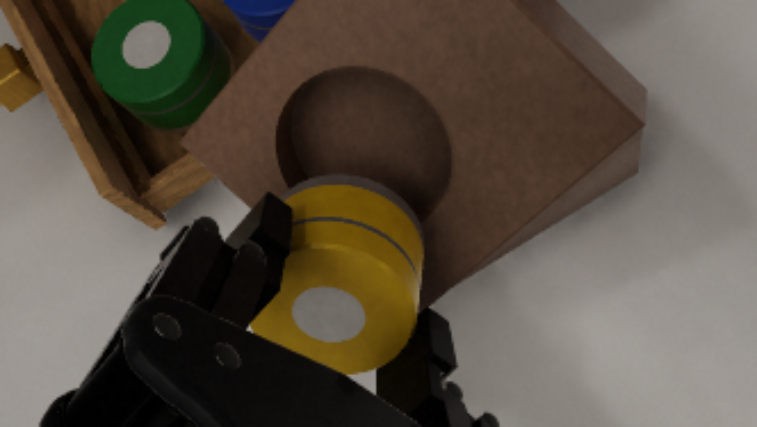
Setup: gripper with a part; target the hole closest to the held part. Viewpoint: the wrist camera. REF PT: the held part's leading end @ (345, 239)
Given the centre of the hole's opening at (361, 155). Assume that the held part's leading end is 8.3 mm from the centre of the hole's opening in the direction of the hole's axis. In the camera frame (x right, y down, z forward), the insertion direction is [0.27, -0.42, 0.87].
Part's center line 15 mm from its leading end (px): (336, 279)
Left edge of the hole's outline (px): (275, 145)
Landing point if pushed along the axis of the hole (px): (355, 223)
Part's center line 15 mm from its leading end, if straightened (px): (326, 269)
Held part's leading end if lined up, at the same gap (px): (351, 168)
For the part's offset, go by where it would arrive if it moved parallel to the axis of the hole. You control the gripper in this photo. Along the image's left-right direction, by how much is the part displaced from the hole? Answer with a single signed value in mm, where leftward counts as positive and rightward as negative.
+1.6 mm
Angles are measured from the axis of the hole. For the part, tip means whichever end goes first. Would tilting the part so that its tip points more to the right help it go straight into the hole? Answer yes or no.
yes
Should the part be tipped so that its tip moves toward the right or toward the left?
Its tip should move toward the right.
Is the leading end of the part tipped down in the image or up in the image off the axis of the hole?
Up
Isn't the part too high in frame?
No
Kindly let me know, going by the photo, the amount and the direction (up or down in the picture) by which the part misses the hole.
Down, 18.6 mm
